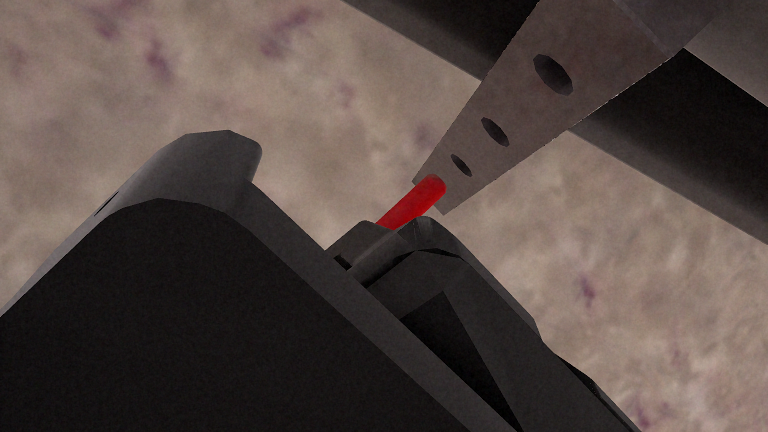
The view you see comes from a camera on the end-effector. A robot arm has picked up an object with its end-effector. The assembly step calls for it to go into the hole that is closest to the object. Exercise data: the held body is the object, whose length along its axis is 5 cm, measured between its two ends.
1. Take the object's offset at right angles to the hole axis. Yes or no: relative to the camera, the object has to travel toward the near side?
Yes
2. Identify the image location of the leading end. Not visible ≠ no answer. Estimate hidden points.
(441, 179)
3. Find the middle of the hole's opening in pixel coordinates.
(495, 132)
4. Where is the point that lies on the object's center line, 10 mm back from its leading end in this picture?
(410, 208)
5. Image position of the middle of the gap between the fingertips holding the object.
(358, 251)
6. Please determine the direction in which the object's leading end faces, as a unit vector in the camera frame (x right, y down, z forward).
[0.73, -0.67, 0.15]
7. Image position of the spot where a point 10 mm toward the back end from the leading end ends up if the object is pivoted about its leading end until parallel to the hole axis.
(410, 208)
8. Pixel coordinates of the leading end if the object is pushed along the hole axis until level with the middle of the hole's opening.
(491, 133)
